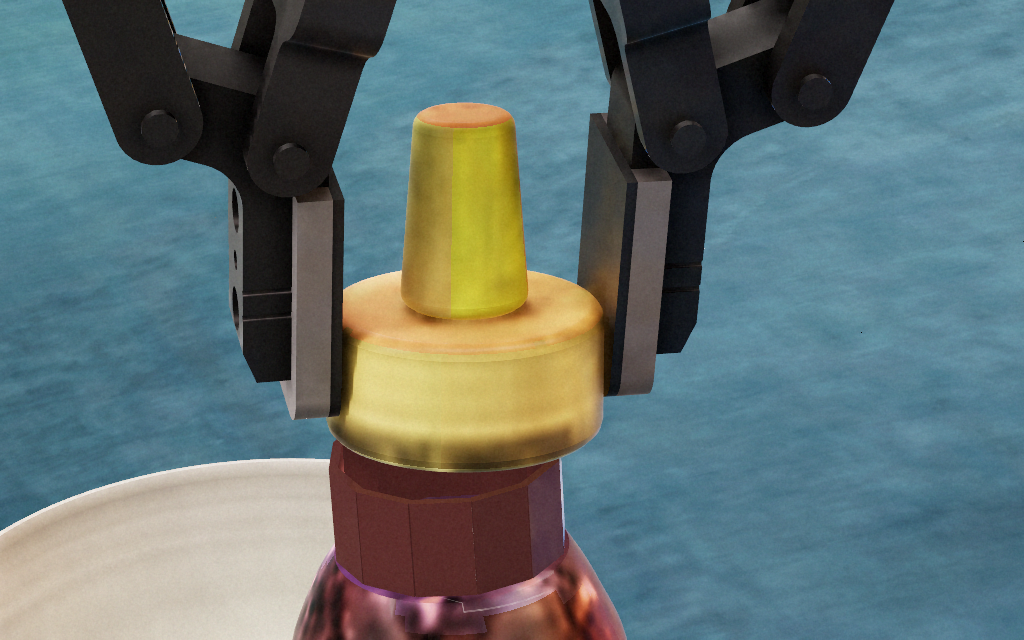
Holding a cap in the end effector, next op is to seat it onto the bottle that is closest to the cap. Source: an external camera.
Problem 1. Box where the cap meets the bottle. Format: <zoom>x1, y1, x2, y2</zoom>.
<zoom>80, 10, 710, 640</zoom>
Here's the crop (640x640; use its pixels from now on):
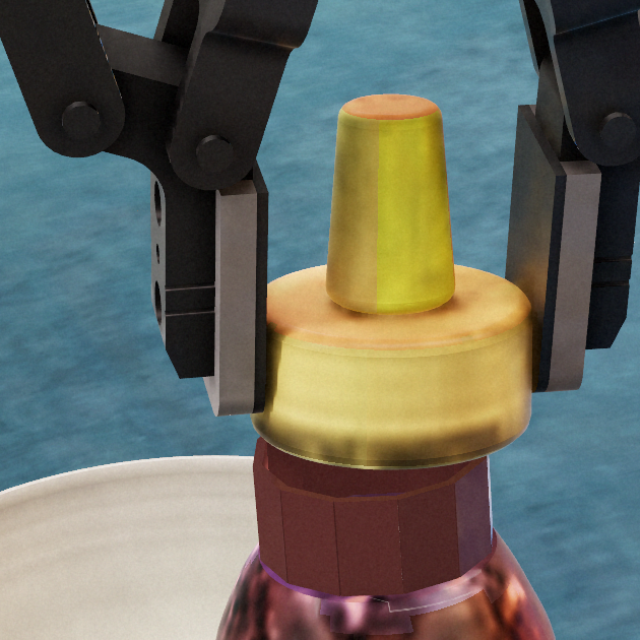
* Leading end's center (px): (390, 423)
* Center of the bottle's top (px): (370, 447)
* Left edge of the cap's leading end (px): (250, 425)
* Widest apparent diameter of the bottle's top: 235 px
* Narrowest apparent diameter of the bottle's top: 103 px
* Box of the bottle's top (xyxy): [253, 397, 487, 501]
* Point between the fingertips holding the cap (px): (388, 340)
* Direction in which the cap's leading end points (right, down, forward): [0.00, 0.95, 0.31]
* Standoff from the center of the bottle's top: 5 mm
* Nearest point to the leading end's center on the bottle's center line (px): (368, 416)
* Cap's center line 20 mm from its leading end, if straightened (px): (382, 297)
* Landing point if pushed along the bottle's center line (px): (392, 455)

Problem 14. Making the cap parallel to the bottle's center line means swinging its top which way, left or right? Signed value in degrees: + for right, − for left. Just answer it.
-4

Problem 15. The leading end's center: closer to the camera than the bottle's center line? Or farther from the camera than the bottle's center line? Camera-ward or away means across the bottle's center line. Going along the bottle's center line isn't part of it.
Closer

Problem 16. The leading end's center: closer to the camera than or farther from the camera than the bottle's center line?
Closer

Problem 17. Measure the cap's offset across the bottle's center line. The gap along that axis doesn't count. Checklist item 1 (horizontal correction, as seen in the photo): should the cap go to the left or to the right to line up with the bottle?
Left

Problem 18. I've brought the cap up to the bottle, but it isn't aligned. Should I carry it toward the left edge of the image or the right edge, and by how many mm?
The left edge, 3 mm

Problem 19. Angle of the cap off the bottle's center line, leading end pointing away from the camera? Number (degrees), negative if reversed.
-5
